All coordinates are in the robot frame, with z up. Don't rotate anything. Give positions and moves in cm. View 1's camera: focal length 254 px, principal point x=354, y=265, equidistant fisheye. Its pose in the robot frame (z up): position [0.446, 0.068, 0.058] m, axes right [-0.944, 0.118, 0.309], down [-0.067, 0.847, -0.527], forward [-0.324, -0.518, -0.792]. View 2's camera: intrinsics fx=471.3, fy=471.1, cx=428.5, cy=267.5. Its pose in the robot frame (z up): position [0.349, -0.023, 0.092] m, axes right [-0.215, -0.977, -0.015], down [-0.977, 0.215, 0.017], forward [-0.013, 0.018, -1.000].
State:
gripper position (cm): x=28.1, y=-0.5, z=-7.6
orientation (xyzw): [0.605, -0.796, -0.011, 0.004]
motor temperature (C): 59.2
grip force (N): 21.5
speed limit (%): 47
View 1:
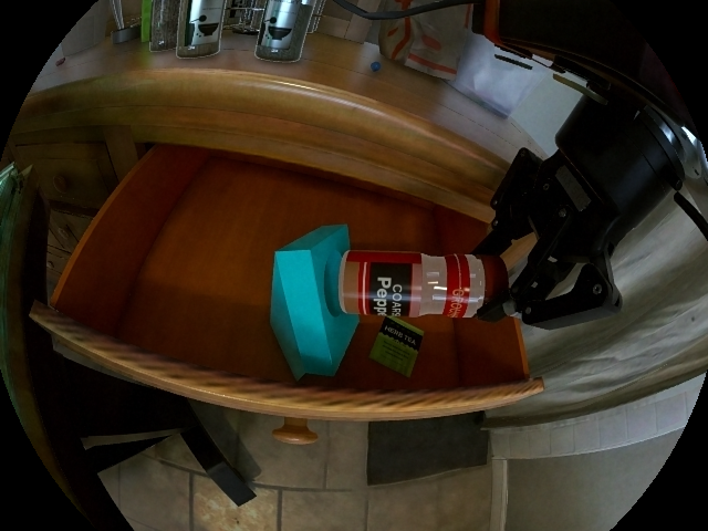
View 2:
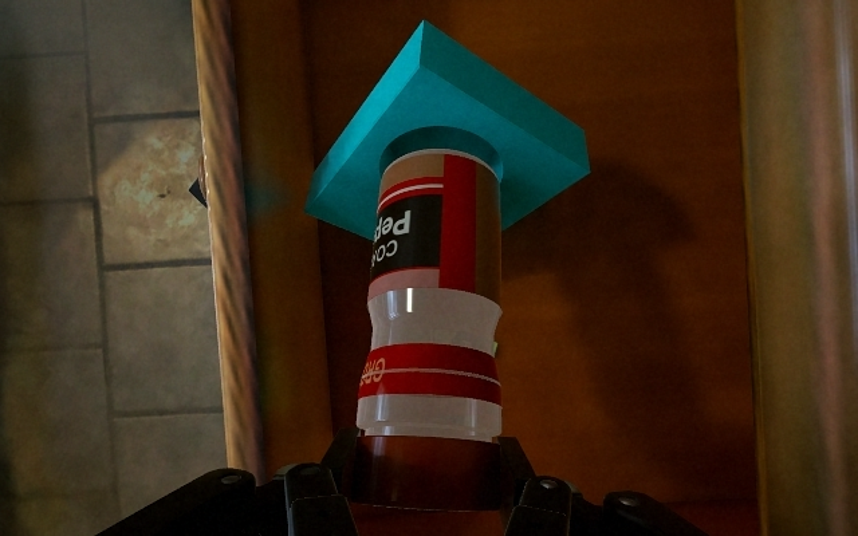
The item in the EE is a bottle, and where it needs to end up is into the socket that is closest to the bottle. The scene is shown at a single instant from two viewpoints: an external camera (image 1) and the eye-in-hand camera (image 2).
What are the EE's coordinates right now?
x=28.1, y=-0.5, z=-7.6
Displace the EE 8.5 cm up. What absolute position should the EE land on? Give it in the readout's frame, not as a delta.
x=28.1, y=-0.5, z=0.9
